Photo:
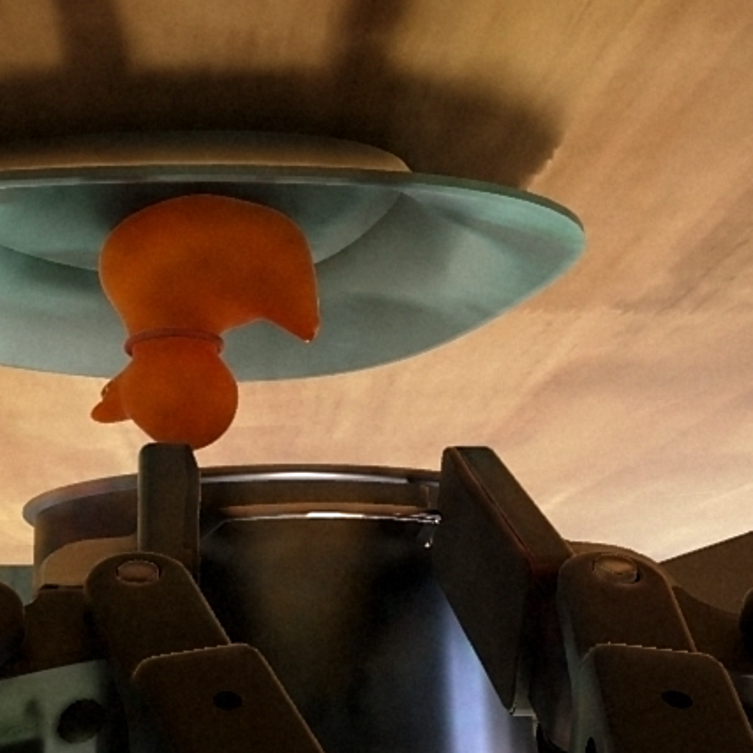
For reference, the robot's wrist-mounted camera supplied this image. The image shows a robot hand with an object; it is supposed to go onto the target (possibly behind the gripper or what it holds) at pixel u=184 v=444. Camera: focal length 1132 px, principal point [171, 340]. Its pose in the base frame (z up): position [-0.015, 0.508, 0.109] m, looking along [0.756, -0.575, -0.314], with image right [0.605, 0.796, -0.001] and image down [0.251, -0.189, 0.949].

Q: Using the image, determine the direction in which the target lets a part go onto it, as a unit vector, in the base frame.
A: [0.00, 0.00, -1.00]

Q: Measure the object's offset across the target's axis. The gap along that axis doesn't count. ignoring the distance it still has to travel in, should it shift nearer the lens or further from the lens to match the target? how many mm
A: further from the lens, 13.0 mm

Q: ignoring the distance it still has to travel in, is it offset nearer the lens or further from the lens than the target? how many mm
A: nearer the lens, 13.0 mm

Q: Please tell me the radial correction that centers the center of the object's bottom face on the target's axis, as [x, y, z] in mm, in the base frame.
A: [1.0, -21.6, 0.0]

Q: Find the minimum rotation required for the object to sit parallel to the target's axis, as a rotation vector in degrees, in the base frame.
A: [0, -1, 0]

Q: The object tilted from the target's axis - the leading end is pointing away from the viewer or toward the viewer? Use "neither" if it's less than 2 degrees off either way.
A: neither

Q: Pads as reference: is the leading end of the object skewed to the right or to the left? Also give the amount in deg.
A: left, 0.2 degrees
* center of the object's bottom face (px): [270, 509]
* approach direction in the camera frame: [0.00, -0.95, 0.31]
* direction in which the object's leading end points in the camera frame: [-0.01, -0.95, 0.30]
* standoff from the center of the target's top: 16.1 mm
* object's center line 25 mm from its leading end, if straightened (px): [273, 642]
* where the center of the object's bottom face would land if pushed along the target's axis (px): [268, 429]
